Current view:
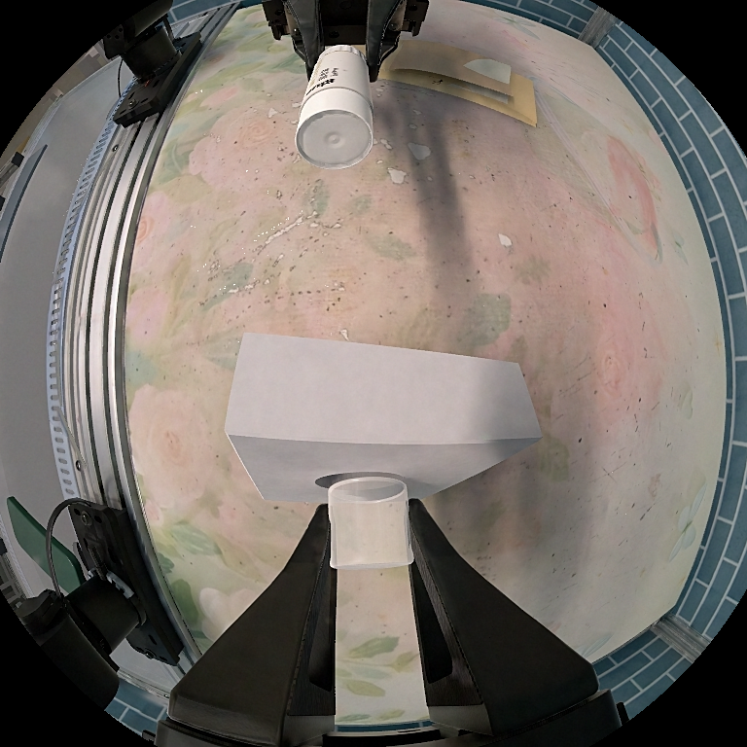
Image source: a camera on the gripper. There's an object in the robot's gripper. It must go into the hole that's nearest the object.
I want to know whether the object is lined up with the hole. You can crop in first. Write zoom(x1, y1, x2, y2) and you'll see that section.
zoom(270, 420, 460, 610)
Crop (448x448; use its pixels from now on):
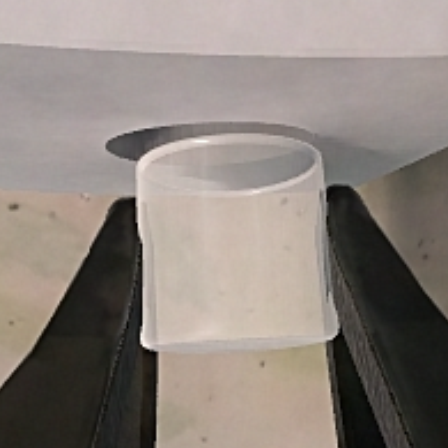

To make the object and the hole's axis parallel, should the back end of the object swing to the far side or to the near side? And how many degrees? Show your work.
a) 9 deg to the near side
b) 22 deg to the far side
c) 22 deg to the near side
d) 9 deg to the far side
If it were straight, the object would be seen about 80° from end-on
It's seen about 71° from end-on
Its back end leans 80 - 71 = 9° to the near side, so its leading end points to the far side
Answer: d

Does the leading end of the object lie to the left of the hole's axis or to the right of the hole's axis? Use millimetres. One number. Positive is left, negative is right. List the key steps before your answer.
Leading end at [229, 166], hole at [209, 146]
Gap along the axis ≈ 2.4 mm
Pushed straight in, it lands at [228, 149]
Its miss has a component of 18.4 px right
Scale that way ≈ 7.26 px/mm
Offset = 18.4 / 7.26 = 2.5 mm
Answer: -2.5

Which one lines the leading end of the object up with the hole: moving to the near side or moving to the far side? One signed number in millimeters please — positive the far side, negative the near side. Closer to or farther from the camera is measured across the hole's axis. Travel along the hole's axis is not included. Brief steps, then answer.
Leading end at [229, 166], hole at [209, 146]
Gap along the axis ≈ 2.4 mm
Pushed straight in, it lands at [228, 149]
Its miss has a component of 3.5 px to the far side
Scale that way ≈ 1.43 px/mm
Offset = 3.5 / 1.43 = 2.4 mm
Answer: -2.4
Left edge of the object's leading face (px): [137, 169]
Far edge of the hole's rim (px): [212, 164]
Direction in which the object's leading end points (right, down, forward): [-0.06, -0.75, 0.66]
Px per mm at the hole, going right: 7.3
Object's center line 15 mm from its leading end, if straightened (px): [236, 272]
